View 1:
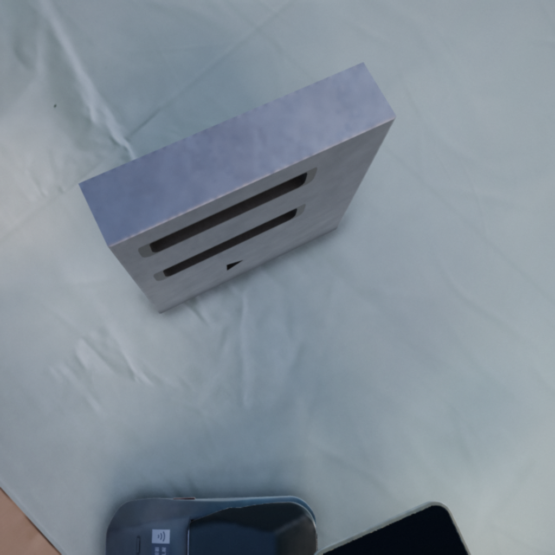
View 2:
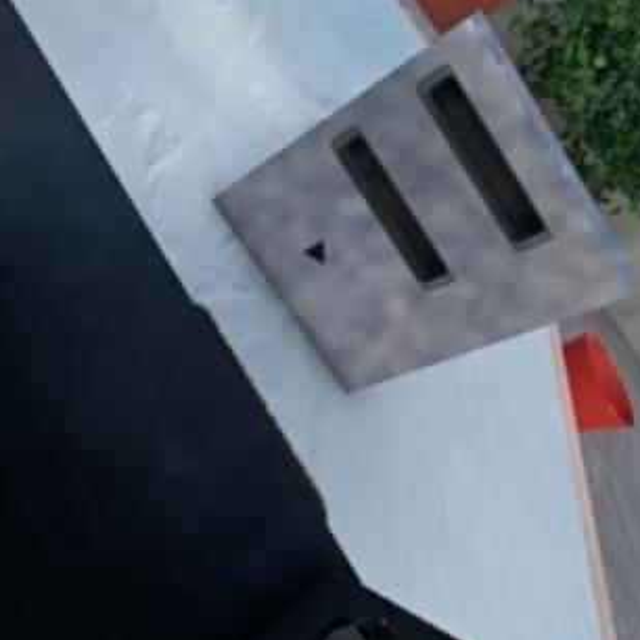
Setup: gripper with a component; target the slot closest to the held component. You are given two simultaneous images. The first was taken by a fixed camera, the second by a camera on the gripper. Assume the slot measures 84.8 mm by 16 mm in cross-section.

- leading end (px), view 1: (374, 524)
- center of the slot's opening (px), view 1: (231, 242)
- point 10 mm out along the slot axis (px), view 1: (239, 257)
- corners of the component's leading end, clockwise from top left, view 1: (311, 551), (432, 498), (437, 498), (313, 553)
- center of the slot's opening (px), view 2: (392, 212)
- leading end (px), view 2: (256, 408)
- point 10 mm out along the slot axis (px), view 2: (387, 218)
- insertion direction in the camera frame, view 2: [0.45, -0.45, 0.77]
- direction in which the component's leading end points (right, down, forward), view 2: [0.40, -0.30, 0.87]
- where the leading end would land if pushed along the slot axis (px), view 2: (388, 211)
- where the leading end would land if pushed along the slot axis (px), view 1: (229, 244)
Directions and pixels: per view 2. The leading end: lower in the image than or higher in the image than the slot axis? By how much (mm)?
higher, 0.2 mm
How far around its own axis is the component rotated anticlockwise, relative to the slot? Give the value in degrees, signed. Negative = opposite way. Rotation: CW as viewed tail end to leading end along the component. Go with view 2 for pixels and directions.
0
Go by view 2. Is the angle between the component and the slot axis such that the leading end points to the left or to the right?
left
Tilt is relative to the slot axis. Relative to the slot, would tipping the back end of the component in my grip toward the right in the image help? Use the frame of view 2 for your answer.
No
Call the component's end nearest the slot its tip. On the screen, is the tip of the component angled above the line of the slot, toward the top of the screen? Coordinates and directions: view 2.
No
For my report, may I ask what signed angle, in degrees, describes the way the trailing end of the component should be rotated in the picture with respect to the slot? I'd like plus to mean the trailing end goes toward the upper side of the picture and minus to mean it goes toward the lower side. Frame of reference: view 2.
-11°
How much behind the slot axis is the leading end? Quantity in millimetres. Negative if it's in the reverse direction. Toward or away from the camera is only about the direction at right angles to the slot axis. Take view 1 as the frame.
0.9
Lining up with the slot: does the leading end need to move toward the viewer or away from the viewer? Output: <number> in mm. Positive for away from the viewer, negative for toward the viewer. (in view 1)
-0.9
